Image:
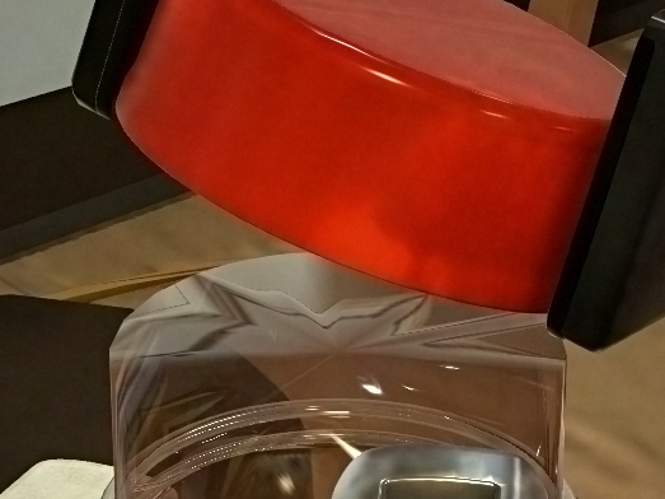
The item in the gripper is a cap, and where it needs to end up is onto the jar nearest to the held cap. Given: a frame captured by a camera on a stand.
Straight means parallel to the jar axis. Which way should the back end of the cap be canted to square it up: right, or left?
It should be canted left.
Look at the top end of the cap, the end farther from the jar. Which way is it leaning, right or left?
Right
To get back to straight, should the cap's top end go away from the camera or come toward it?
Toward
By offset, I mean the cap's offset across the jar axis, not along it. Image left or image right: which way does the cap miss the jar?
Image right
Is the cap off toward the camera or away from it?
away
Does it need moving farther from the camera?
No.
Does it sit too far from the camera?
Yes.
